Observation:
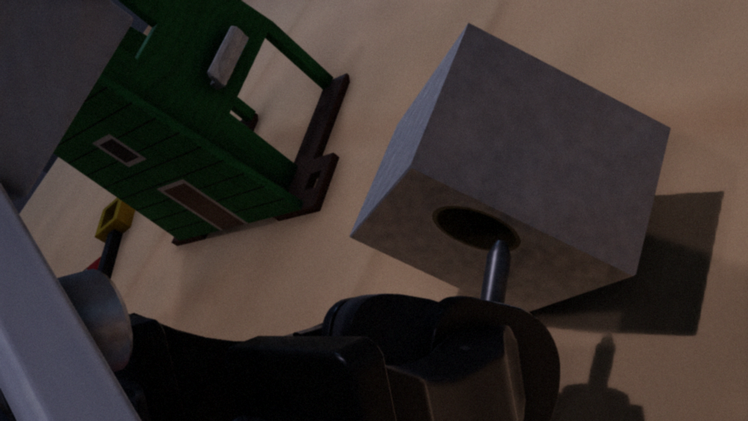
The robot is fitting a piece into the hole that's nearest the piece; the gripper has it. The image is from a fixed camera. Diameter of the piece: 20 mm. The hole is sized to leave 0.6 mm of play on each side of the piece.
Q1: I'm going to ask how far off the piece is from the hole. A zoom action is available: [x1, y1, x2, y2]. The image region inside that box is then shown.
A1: [320, 120, 590, 390]
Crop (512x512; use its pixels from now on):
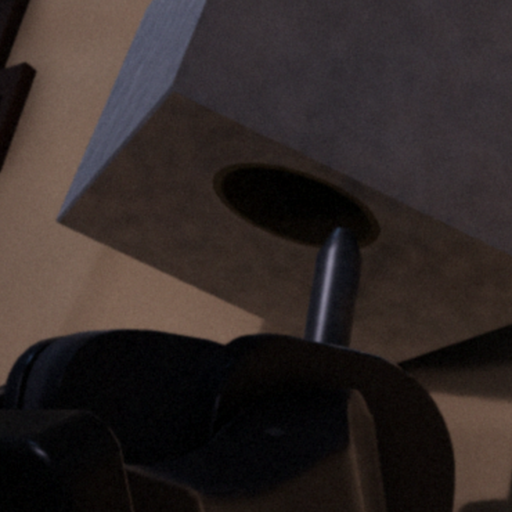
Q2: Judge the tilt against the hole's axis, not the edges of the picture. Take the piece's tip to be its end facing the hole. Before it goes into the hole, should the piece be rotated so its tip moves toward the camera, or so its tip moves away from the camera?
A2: It should be rotated so its tip moves away from the camera.
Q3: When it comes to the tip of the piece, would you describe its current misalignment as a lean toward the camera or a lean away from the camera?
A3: Toward
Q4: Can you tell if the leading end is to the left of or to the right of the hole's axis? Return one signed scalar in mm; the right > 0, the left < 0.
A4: 7.1
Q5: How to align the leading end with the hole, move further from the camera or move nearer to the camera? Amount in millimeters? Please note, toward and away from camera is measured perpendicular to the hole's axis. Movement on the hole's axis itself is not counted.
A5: 2.1 mm further
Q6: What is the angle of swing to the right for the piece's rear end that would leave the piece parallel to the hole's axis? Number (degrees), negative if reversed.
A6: -9
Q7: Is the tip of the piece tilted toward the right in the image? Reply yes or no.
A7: no
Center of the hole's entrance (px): [294, 208]
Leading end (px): [344, 229]
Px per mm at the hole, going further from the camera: 3.0
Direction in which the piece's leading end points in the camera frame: [0.20, -0.94, 0.28]
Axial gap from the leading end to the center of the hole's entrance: 1.5 mm
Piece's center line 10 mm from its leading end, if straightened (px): [322, 295]
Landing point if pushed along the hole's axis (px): [347, 219]
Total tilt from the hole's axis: 12°
